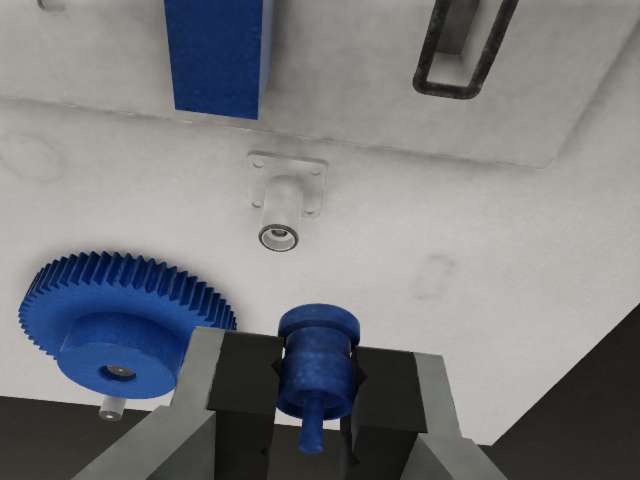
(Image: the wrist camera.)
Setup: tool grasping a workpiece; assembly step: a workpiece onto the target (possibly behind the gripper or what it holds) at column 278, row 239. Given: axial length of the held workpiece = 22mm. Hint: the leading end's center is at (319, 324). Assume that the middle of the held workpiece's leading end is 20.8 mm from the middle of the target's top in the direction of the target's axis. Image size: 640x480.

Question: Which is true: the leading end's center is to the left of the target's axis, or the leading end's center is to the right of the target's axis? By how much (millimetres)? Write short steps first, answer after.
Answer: Leading end at (319, 324), target at (278, 239)
Gap along the axis ≈ 20.8 mm
Pushed straight on, it lands at (325, 236)
Its miss has a component of 46.4 px right
Scale that way ≈ 4.87 px/mm
Offset = 46.4 / 4.87 = 9.5 mm
Answer: 9.5 mm right
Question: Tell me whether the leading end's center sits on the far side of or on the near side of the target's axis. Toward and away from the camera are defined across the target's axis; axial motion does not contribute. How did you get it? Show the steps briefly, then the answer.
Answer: Leading end at (319, 324), target at (278, 239)
Gap along the axis ≈ 20.8 mm
Pushed straight on, it lands at (325, 236)
Its miss has a component of 7.8 px to the near side
Scale that way ≈ 3.2 px/mm
Offset = 7.8 / 3.2 = 2.4 mm
Answer: Near side
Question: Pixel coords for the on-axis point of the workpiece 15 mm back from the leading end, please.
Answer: (314, 405)
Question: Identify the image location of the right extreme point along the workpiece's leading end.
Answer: (359, 328)
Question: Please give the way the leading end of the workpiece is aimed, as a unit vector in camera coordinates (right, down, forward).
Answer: [0.05, -0.75, 0.66]
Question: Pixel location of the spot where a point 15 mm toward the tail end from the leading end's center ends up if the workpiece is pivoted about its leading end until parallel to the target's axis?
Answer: (314, 405)
